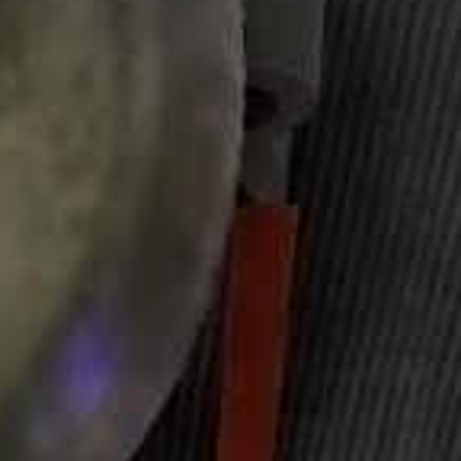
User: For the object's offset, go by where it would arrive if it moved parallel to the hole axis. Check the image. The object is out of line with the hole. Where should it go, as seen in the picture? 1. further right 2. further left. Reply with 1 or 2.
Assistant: 2
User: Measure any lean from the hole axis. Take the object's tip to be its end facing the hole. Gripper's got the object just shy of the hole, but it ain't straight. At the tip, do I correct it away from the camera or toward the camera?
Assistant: Away
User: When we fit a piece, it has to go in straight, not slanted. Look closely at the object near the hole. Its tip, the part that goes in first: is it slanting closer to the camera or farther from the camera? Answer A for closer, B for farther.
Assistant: A
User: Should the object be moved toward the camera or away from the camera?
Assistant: toward the camera
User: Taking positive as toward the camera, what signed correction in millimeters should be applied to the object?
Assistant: +1.9 mm
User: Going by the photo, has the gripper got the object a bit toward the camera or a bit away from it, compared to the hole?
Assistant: A bit away from the camera, 1.9 mm.
